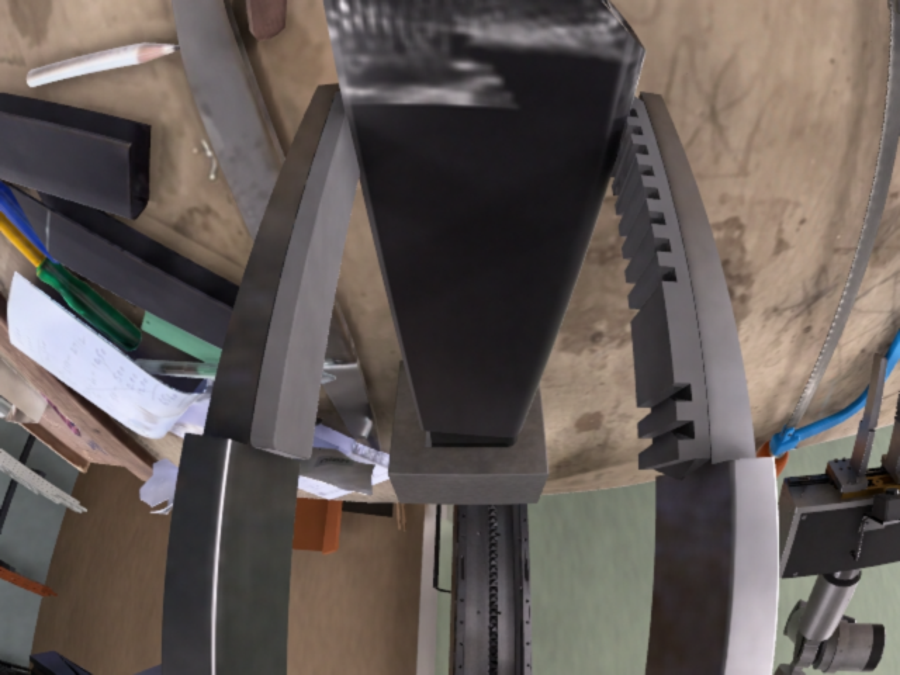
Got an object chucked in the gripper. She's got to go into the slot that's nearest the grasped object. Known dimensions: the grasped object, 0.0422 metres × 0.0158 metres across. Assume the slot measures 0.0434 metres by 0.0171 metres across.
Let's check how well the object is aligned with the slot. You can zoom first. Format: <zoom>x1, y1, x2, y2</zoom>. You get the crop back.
<zoom>160, 70, 660, 570</zoom>
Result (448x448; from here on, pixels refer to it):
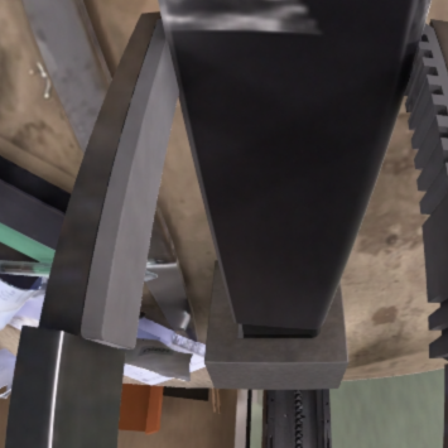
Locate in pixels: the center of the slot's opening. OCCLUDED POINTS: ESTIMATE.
x=279, y=323
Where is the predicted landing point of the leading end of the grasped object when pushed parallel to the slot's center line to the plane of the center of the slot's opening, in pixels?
x=280, y=332
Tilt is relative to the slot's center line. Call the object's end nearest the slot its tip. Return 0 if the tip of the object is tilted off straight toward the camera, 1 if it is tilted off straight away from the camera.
1
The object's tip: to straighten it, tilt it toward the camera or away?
Toward, by 11°.
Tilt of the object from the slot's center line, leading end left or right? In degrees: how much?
Left, 1°
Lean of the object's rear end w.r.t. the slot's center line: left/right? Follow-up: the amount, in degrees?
Right, 1°
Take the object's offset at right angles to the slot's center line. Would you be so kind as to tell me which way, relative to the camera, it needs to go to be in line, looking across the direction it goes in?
Away from the camera
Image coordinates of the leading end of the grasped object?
x=280, y=311
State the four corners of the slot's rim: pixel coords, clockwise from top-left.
x=239, y=309, x=319, y=309, x=321, y=337, x=237, y=338
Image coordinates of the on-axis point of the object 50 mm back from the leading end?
x=283, y=265
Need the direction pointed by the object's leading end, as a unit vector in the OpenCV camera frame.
[0.02, 0.49, 0.87]
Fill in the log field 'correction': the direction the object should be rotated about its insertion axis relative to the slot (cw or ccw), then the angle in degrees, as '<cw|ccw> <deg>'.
ccw 4
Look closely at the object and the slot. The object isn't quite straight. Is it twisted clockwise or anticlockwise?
clockwise
